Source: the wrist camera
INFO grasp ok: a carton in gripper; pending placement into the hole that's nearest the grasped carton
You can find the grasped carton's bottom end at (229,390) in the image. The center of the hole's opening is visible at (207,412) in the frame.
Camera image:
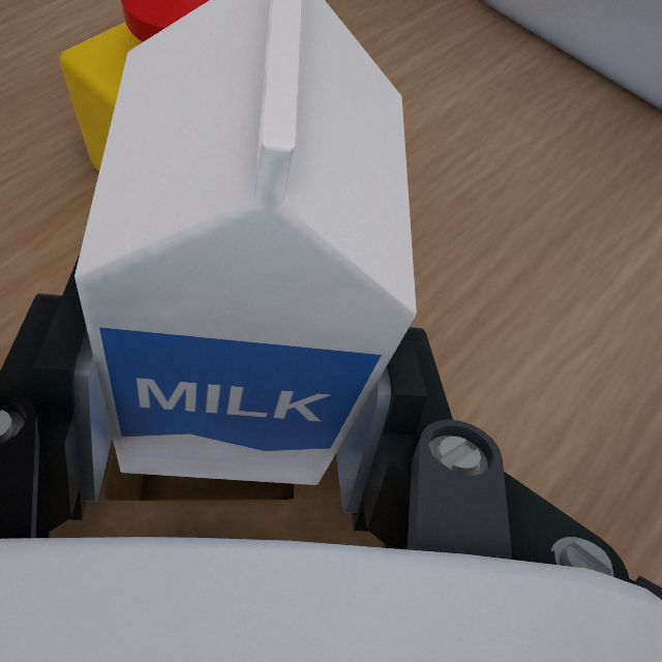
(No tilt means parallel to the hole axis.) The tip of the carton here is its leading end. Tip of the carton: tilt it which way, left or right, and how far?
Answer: 6° to the right
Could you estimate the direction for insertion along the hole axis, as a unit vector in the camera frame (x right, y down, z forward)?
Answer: [-0.07, 0.52, 0.85]
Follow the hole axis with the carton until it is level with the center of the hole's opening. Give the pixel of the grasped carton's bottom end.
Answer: (232,413)
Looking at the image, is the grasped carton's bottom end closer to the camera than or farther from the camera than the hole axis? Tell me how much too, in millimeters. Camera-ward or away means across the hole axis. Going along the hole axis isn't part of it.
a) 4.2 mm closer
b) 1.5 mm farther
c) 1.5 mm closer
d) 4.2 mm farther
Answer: c
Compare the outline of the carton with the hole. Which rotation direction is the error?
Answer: Clockwise
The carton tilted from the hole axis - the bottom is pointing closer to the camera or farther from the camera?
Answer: farther
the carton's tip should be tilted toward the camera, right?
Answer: yes
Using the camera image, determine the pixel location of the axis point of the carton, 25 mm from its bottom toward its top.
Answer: (237,337)
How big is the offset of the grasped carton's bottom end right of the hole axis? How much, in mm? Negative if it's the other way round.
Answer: +5.8
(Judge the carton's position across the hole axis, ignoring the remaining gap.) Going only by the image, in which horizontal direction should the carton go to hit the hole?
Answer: Leftward
